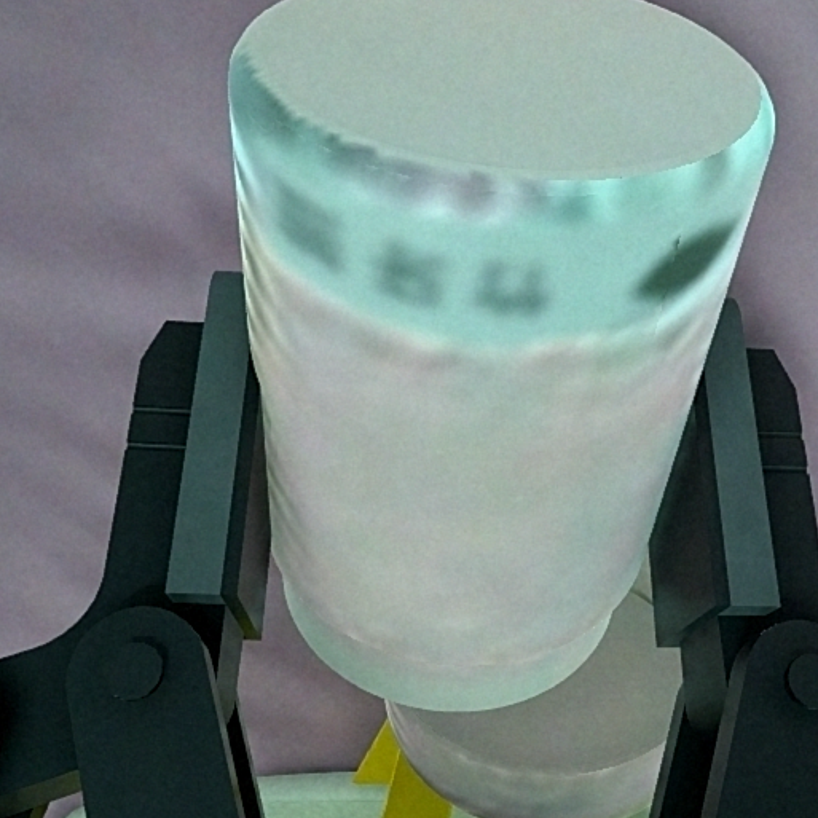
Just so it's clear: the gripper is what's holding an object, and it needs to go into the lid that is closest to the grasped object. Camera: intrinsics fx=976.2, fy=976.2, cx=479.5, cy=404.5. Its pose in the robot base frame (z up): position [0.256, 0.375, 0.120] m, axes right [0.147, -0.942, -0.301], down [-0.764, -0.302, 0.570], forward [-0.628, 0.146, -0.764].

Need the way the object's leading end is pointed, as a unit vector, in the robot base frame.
[-1.00, -0.04, -0.05]
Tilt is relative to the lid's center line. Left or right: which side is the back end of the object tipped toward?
Right
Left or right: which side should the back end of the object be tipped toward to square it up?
Left
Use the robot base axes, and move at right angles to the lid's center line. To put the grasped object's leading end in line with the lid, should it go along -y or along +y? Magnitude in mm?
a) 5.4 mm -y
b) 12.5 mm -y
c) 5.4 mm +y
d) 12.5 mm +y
b
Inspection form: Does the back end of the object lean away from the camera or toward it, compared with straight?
The back end leans 5.8° toward the camera.
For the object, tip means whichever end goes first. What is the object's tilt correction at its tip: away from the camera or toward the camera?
The tip needs 5.8° toward the camera.
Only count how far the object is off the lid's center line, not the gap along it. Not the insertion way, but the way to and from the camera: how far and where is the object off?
0.8 mm too far from the camera
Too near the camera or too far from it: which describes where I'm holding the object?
Too far from it.
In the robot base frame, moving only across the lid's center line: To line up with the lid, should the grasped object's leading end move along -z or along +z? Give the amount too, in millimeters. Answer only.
3.5 mm -z
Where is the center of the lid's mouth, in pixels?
(546, 625)
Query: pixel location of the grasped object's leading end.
(451, 564)
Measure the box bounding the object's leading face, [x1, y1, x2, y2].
[283, 448, 614, 712]
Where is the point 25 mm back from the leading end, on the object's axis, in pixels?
(465, 435)
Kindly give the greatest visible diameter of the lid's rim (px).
322
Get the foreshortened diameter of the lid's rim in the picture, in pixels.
248
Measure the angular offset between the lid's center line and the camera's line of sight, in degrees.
41.3
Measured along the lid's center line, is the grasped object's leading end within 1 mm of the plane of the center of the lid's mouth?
No
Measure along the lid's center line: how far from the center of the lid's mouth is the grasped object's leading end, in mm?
12.8 mm
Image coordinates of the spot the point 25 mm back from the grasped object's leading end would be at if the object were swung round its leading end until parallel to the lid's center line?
(438, 421)
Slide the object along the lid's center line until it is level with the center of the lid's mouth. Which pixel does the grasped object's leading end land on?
(456, 625)
